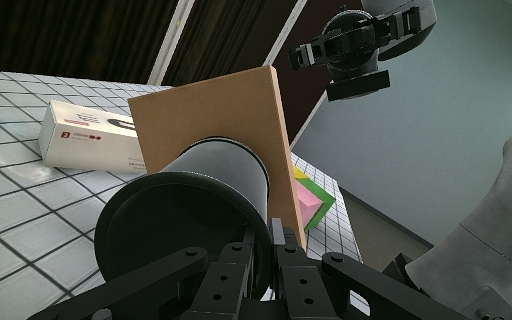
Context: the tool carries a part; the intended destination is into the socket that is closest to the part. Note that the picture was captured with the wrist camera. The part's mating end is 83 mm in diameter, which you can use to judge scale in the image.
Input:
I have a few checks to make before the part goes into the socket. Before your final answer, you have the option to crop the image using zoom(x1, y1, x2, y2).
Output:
zoom(100, 80, 320, 300)
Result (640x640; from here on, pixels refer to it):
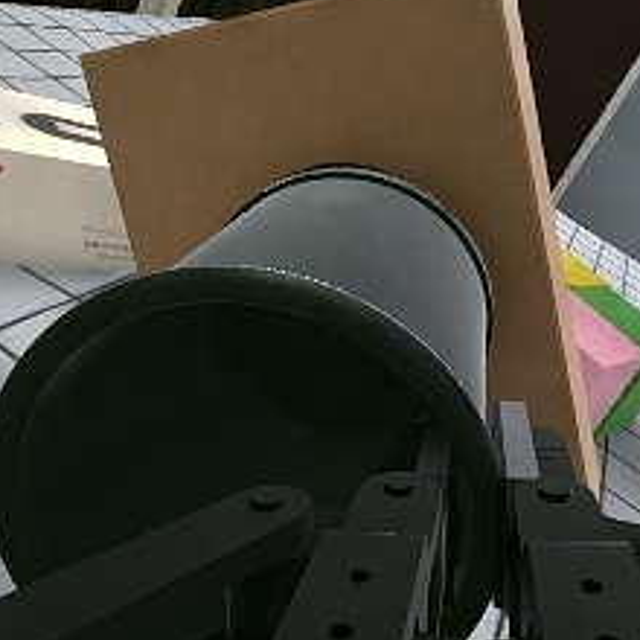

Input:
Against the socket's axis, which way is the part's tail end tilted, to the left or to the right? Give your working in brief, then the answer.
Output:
Leading end at (349,308)
50 mm back along its center line: (308,392)
If it were straight, that would be at (274,376)
The difference has a component of 32.6 px to the right
At about 4.14 px/mm, that's 32.6 / 4.14 = 7.9 mm
Its tail end leans asin(7.9 / 50) = 9° that way, so its leading end points to the left
So: Right

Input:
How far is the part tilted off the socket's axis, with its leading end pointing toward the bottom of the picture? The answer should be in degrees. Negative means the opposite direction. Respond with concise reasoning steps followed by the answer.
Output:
Leading end at (349,308)
50 mm back along its center line: (308,392)
If it were straight, that would be at (274,376)
The difference has a component of 14.2 px toward the bottom of the picture
At about 4.12 px/mm, that's 14.2 / 4.12 = 3.4 mm
Its tail end leans asin(3.4 / 50) = 4° that way, so its leading end points toward the top of the picture
So: -4

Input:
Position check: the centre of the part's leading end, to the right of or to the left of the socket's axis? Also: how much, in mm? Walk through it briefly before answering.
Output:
Leading end at (349,308), socket at (347,301)
Gap along the axis ≈ 12.4 mm
Pushed straight in, it lands at (363,296)
Its miss has a component of 16.5 px to the right
Scale that way ≈ 3.12 px/mm
Offset = 16.5 / 3.12 = 5.3 mm
So: Right, 5.3 mm
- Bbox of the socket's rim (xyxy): [219, 163, 484, 429]
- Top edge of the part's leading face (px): (342,167)
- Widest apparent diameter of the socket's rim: 278 px
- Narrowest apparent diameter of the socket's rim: 251 px
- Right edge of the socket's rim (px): (484,311)
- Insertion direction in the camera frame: [0.21, -0.21, 0.95]
